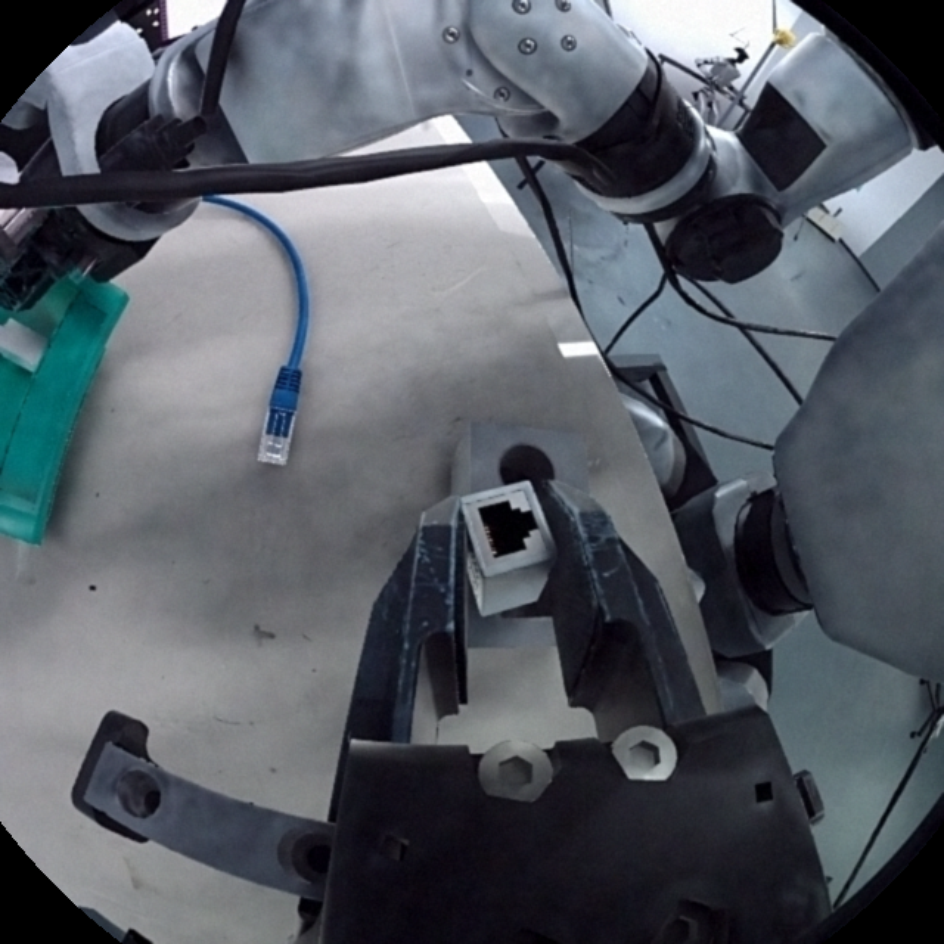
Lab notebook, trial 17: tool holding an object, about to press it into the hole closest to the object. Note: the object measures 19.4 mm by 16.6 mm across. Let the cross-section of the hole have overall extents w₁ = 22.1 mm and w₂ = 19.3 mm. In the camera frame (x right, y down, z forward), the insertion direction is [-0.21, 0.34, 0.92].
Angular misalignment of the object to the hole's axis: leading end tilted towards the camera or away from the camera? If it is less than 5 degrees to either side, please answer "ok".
away

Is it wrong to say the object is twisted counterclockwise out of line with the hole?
No

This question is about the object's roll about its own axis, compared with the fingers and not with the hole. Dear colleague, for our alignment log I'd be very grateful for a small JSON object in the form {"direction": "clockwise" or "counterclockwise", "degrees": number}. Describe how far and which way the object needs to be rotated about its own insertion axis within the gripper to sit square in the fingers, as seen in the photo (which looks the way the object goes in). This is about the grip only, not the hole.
{"direction": "clockwise", "degrees": 15.2}

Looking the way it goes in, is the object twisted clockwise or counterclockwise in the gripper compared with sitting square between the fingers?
It's twisted counterclockwise in the gripper.

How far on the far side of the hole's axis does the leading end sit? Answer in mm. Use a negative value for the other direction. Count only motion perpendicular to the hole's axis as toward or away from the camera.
-11

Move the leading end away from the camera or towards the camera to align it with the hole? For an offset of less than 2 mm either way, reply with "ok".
away

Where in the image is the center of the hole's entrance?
(530,582)

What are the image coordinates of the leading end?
(499,578)

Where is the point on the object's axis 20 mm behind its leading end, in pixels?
(503,552)

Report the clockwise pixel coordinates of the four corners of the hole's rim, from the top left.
(500,546), (558,547), (560,616), (500,618)

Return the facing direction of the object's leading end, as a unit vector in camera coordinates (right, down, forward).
[0.01, 0.55, 0.84]

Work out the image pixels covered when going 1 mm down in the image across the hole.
3.2

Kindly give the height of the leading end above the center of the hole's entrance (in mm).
6

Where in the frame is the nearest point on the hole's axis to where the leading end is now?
(537,580)

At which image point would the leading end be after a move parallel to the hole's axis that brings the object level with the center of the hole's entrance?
(494,579)

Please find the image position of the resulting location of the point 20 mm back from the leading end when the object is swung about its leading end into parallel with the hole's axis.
(523,570)
